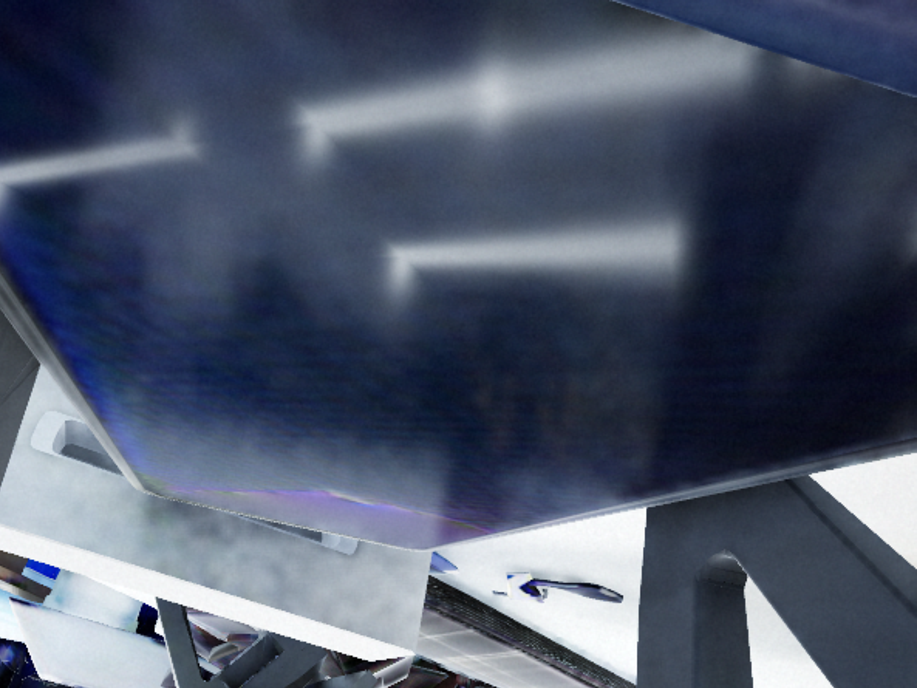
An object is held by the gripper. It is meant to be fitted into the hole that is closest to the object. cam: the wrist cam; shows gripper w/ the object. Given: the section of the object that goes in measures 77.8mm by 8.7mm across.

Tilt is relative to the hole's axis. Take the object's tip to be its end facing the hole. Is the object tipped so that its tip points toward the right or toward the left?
Its tip points toward the right.
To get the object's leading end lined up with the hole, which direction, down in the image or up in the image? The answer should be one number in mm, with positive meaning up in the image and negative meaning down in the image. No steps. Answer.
6.2
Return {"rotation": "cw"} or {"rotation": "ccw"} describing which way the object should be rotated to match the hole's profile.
{"rotation": "cw"}
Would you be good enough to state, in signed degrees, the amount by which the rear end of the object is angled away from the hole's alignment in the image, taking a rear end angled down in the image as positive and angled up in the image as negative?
+9°
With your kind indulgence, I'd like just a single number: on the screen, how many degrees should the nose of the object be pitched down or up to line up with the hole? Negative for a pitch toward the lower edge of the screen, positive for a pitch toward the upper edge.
-9°
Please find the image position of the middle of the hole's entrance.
(206, 485)
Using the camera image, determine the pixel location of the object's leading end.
(285, 508)
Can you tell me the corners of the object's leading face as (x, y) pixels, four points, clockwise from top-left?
(157, 464), (414, 520), (409, 551), (149, 495)
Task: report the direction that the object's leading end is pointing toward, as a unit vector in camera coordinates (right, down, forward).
[-0.16, 0.22, 0.96]
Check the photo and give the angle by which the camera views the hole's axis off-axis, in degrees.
20°
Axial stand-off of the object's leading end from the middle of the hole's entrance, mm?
6.2 mm
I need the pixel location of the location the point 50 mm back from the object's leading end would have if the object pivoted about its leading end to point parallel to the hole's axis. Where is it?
(357, 442)
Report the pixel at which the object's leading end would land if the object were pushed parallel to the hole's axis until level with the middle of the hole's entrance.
(279, 514)
